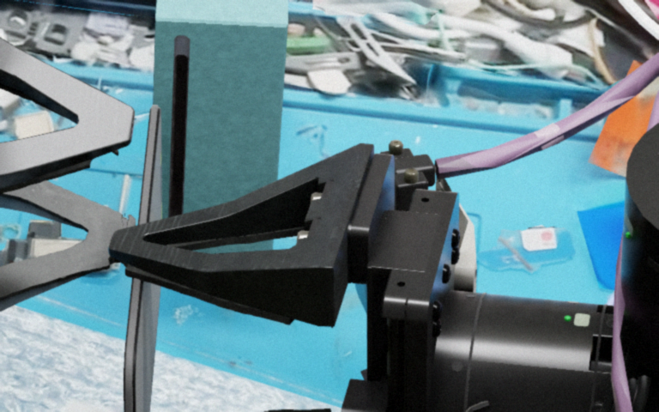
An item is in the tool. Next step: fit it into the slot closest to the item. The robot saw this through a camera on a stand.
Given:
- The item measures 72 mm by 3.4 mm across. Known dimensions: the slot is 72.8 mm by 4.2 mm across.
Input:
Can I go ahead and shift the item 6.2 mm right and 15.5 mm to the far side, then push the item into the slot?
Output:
Not yet. That move goes the wrong way. Move the item 6.2 mm right and 15.5 mm to the near side. Then guide it straight in.
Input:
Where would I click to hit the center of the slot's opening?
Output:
[178, 146]
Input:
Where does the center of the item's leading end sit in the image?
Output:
[157, 183]
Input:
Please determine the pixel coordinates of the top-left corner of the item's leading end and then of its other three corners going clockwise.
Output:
[151, 106], [161, 106], [162, 257], [153, 256]
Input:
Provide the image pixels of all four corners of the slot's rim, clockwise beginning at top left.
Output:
[175, 54], [188, 55], [181, 233], [168, 232]
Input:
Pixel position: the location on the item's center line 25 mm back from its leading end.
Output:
[153, 225]
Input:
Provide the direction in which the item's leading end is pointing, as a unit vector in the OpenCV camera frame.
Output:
[-0.01, -0.57, 0.82]
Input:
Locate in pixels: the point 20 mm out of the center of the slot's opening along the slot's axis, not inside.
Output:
[176, 180]
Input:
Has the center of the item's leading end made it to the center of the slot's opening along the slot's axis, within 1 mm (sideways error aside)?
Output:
Yes
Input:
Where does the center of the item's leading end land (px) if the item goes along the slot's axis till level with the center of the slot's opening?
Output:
[157, 182]
